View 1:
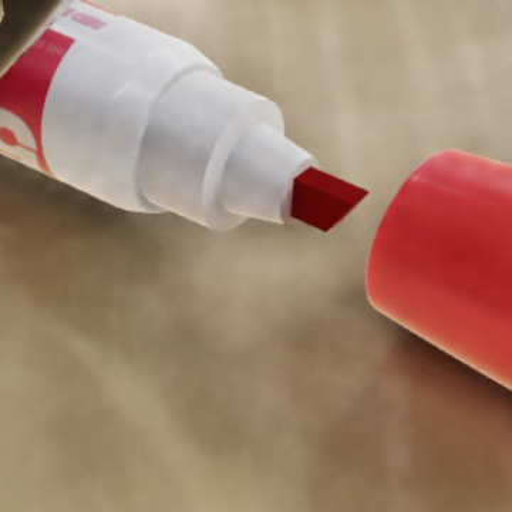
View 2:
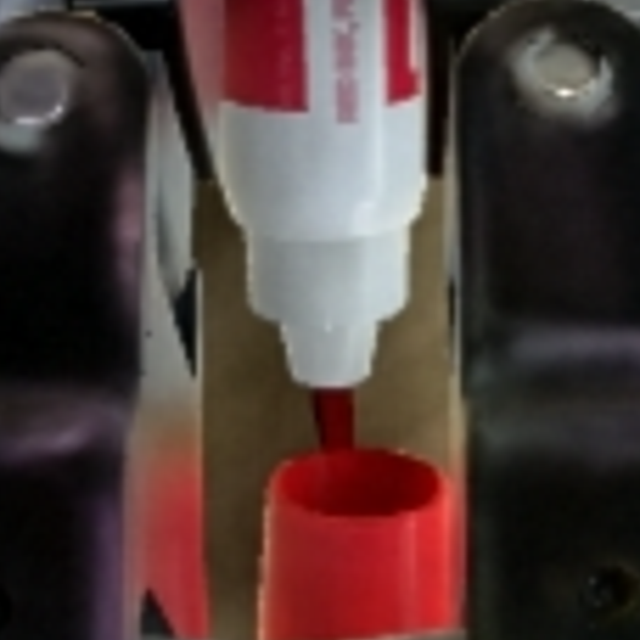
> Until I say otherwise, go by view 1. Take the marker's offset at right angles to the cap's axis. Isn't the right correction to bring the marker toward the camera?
No
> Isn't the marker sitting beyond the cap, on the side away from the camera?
No
